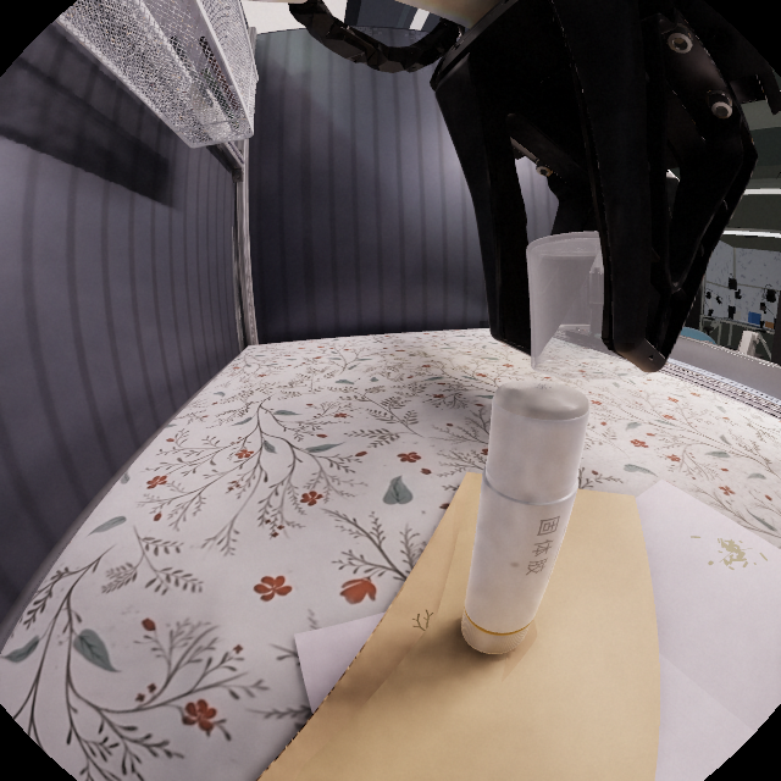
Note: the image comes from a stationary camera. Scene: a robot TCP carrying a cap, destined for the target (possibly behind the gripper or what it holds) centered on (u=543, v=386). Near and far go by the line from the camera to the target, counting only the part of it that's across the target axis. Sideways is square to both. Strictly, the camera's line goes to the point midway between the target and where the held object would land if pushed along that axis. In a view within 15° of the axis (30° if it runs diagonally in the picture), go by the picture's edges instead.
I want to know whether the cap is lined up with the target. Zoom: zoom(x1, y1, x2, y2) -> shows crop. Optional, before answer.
zoom(430, 180, 740, 490)
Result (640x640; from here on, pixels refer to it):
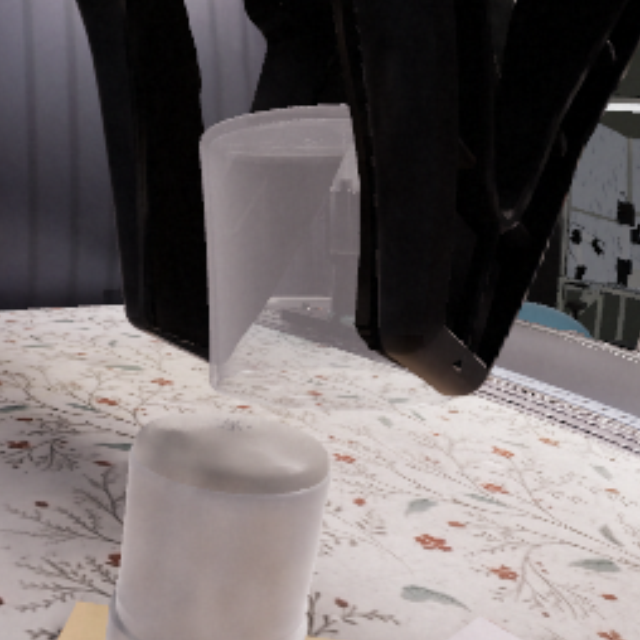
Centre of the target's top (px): (234, 424)
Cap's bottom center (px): (334, 385)
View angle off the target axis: 73.7 deg
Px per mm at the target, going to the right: 8.8
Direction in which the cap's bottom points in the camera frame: [0.09, 0.97, 0.21]
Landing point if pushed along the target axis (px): (326, 450)
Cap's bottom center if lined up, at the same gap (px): (239, 364)
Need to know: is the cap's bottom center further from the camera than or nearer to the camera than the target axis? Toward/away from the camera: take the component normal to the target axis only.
Nearer
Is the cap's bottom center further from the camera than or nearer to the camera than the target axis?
Nearer
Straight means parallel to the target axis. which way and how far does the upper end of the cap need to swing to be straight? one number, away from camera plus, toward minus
-3.5°
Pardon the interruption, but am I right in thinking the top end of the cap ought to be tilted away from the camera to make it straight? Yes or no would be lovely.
No
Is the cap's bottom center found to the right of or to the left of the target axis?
Right
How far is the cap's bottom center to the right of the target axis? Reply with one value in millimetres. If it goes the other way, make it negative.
10.4
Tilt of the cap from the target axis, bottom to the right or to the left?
Right
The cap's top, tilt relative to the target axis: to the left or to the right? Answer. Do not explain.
Left
